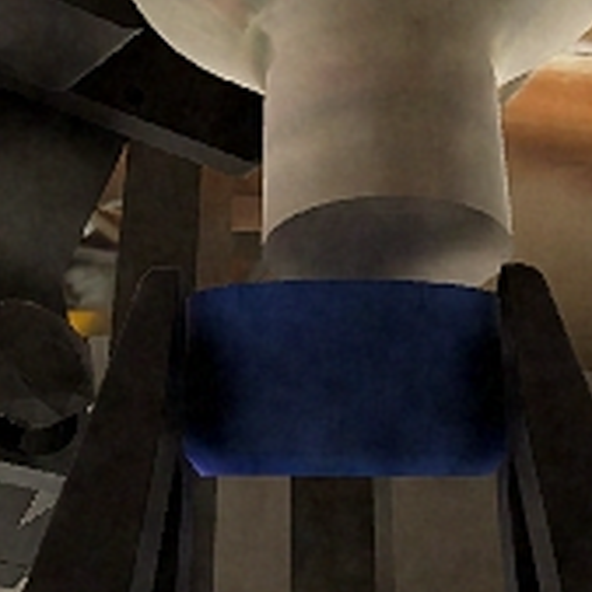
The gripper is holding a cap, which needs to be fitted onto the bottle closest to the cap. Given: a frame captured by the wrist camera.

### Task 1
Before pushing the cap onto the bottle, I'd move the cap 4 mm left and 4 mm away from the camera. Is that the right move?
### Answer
No. That move goes the wrong way. Tilt the cap's tail end 16.3° toward the camera, pivoting on its leading end. Move the cap 4 mm right and 4 mm away from the camera. Then push it straight on.
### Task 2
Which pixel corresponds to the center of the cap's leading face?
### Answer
(342, 298)
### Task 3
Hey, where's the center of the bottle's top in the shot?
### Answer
(386, 253)
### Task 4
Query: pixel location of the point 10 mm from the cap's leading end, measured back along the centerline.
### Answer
(344, 413)
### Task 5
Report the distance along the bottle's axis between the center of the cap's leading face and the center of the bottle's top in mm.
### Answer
6 mm
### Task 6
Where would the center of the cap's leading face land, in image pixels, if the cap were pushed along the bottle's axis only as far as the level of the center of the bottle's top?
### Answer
(340, 236)
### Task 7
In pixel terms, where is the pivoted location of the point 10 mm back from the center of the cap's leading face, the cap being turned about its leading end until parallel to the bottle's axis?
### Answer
(344, 407)
